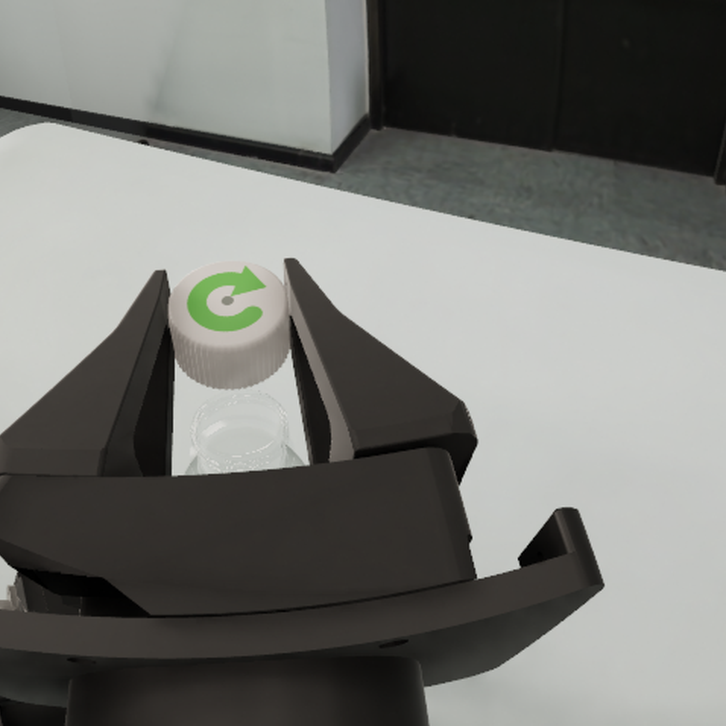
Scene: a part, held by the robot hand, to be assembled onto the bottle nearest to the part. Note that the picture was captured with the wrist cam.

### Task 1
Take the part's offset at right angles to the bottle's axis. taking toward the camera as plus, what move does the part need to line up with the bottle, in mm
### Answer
+2.7 mm

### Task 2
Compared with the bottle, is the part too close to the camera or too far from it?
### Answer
Too far

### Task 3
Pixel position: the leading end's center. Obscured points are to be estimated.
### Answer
[231, 342]

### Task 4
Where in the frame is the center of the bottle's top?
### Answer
[238, 421]

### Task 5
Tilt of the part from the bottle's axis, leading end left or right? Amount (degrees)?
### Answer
left, 0.1°

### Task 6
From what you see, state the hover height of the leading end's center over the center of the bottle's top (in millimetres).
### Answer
30.5 mm

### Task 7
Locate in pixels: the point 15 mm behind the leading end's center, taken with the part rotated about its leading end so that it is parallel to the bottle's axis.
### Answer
[227, 300]

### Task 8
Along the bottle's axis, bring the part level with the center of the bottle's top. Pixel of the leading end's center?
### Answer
[238, 414]

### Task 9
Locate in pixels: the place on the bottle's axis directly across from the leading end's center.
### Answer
[231, 349]

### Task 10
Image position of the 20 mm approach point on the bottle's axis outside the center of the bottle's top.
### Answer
[234, 375]

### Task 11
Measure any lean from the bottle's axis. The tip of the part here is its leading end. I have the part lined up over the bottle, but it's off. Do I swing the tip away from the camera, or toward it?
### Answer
Toward the camera.

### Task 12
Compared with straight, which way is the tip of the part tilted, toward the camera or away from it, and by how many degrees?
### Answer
Away from the camera, 8.0°
